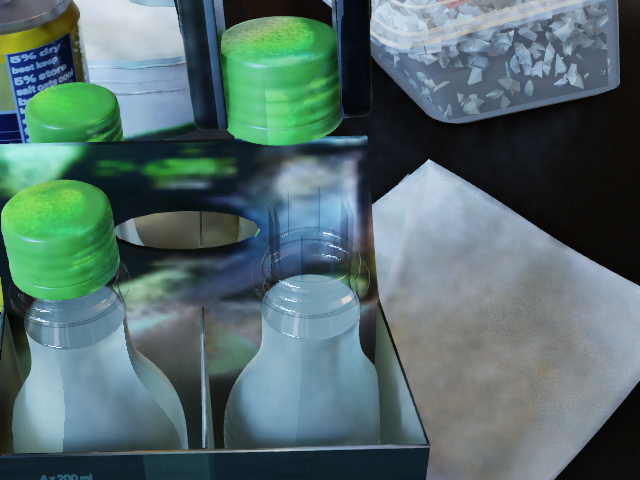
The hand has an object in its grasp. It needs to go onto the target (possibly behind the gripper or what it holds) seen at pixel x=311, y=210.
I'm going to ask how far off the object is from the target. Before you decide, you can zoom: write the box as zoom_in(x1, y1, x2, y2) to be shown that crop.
zoom_in(70, 0, 460, 390)
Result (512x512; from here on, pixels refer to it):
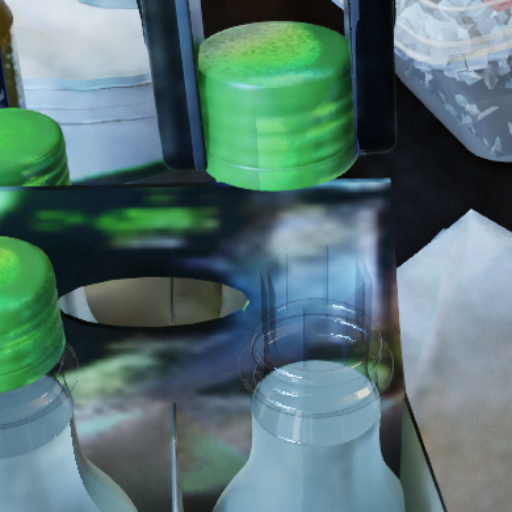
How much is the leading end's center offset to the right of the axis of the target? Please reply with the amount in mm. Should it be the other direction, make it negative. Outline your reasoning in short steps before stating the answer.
Leading end at (278, 153), target at (316, 276)
Gap along the axis ≈ 31.8 mm
Pushed straight on, it lands at (281, 310)
Its miss has a component of 35.1 px to the left
Scale that way ≈ 5.63 px/mm
Offset = 35.1 / 5.63 = 6.2 mm
Answer: -6.2
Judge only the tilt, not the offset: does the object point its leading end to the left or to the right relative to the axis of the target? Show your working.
Leading end at (278, 153)
10 mm back along its center line: (276, 95)
If it were straight, that would be at (277, 97)
The difference has a component of 1.7 px to the left
At about 6.44 px/mm, that's 1.7 / 6.44 = 0.3 mm
Its upper end leans asin(0.3 / 10) = 2° that way, so its leading end points to the right
Answer: Right
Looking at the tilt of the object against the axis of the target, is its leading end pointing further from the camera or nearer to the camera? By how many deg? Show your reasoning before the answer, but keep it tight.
If it were straight, the object would be seen about 59° from end-on
It's seen about 63° from end-on
Its upper end leans 63 - 59 = 4° further from the camera, so its leading end points nearer to the camera
Answer: 4° nearer
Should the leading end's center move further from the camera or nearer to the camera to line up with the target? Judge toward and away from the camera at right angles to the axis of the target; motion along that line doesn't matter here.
Further
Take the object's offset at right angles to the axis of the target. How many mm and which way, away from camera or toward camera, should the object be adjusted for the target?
10.1 mm away from the camera.
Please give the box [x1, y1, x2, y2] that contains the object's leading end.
[198, 118, 359, 192]
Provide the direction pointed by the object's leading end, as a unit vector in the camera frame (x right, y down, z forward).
[0.02, 0.83, 0.56]
